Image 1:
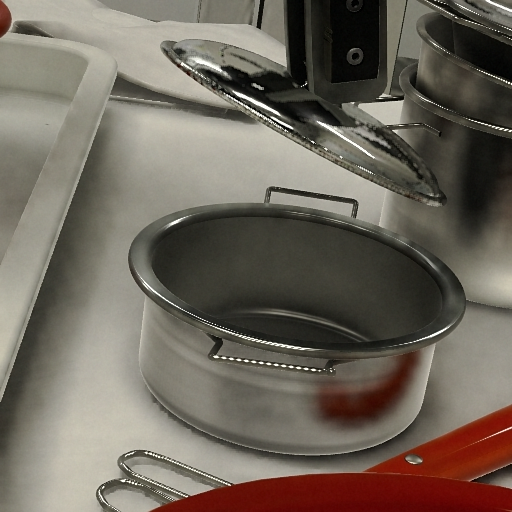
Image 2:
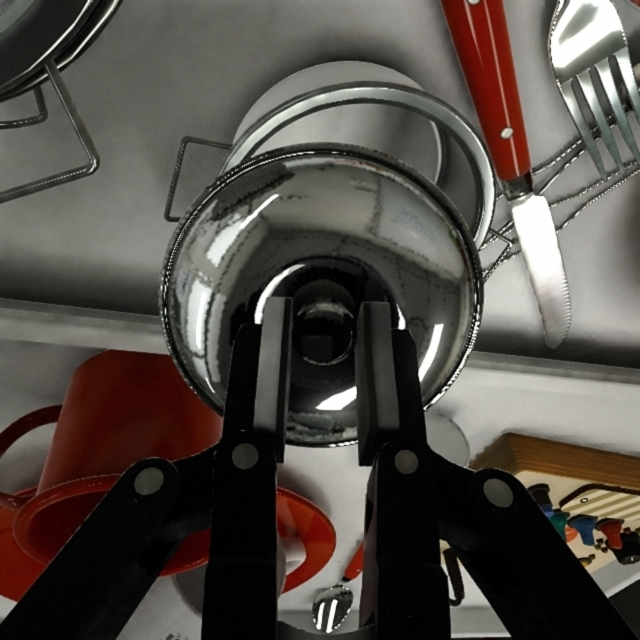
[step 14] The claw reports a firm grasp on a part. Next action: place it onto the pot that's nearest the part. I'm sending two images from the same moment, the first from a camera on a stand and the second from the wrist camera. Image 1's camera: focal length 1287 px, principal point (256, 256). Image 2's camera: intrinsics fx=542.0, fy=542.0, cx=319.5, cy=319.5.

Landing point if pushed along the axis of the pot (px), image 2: (310, 232)
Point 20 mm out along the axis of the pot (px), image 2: (363, 266)
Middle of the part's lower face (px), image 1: (302, 126)
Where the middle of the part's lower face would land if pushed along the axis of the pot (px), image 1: (283, 245)
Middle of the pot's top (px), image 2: (354, 229)
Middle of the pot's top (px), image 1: (298, 267)
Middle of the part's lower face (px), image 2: (322, 310)
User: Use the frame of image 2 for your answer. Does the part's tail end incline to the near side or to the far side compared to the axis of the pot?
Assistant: Near side
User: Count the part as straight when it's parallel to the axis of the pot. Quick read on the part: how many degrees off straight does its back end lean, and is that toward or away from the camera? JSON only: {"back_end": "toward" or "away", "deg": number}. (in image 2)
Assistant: {"back_end": "toward", "deg": 23}
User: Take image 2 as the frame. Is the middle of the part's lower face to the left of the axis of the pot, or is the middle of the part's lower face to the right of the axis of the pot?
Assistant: Left
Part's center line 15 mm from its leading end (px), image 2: (324, 330)
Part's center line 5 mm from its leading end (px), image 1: (310, 111)
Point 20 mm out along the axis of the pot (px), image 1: (308, 205)
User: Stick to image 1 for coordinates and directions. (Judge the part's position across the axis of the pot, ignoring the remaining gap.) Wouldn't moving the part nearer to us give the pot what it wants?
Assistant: Yes
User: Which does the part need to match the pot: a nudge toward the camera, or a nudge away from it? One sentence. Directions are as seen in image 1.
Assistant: It needs a nudge toward the camera.
